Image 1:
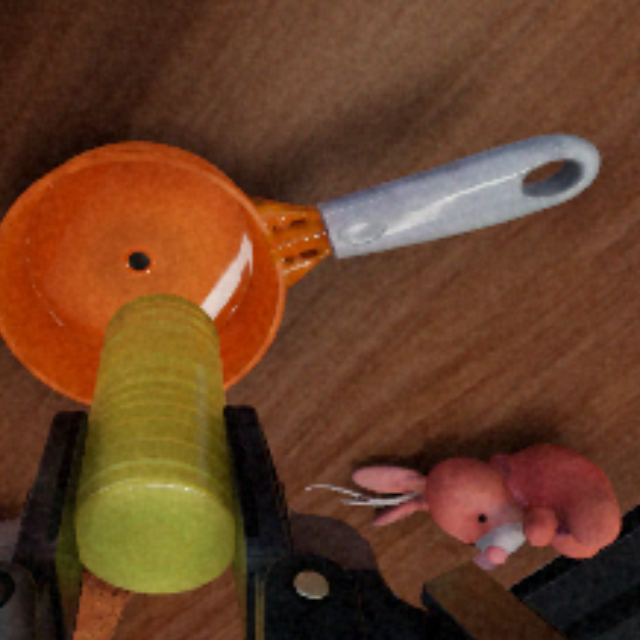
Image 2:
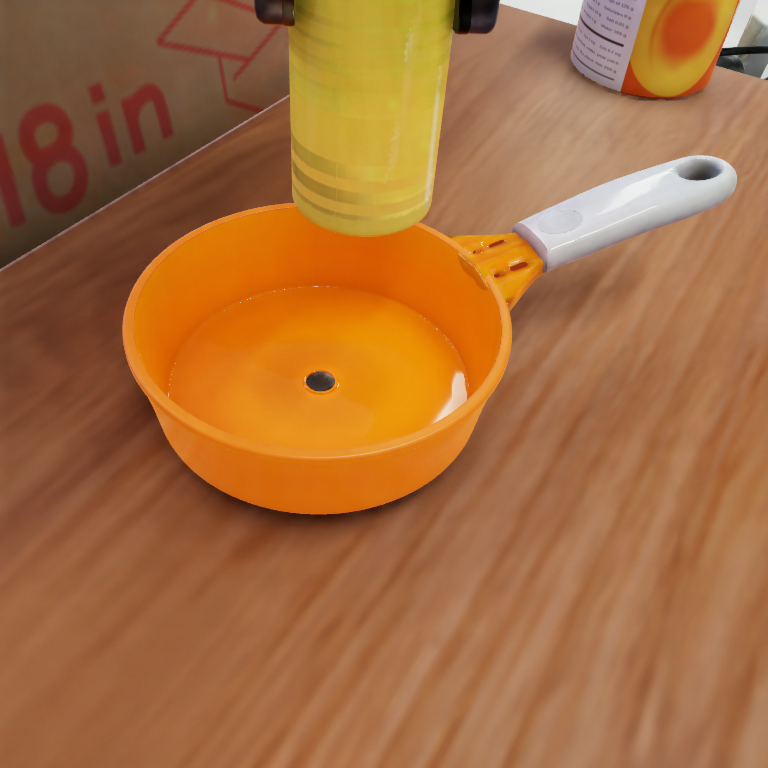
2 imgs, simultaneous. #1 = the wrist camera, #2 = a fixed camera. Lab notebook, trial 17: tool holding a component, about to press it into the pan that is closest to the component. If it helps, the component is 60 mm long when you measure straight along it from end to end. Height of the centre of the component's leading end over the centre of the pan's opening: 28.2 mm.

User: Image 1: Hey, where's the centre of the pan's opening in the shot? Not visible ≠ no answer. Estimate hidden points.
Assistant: (134, 297)
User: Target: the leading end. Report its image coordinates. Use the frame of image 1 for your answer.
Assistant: (161, 341)
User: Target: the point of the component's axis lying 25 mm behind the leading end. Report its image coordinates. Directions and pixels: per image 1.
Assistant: (158, 406)
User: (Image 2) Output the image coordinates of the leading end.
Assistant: (362, 196)
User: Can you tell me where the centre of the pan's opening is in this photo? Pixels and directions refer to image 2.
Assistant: (321, 308)
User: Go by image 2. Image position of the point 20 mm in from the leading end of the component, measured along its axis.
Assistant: (366, 108)
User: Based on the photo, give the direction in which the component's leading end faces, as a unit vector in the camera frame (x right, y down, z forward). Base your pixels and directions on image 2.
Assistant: [-0.06, 0.69, 0.72]
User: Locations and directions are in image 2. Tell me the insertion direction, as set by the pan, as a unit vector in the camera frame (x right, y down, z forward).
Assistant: [-0.07, 0.70, 0.72]
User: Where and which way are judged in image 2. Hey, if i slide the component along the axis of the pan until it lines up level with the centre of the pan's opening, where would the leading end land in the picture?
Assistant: (356, 300)
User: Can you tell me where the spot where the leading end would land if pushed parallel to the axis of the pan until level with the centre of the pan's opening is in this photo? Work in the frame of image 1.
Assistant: (162, 288)
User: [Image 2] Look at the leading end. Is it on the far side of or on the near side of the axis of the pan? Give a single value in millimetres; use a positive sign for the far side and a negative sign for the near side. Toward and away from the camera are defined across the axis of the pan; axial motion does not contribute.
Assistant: 3.7
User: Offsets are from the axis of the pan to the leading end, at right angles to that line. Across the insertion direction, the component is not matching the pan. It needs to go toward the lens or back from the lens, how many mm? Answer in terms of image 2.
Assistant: Toward the lens, 3.7 mm.
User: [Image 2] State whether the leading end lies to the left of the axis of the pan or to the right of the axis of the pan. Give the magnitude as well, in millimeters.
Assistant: 8.2 mm right
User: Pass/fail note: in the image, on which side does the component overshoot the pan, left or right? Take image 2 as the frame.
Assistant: Right
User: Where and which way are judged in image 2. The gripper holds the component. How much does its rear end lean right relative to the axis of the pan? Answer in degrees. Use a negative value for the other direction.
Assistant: 0
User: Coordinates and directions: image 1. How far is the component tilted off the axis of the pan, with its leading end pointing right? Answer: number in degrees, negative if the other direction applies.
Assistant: 0
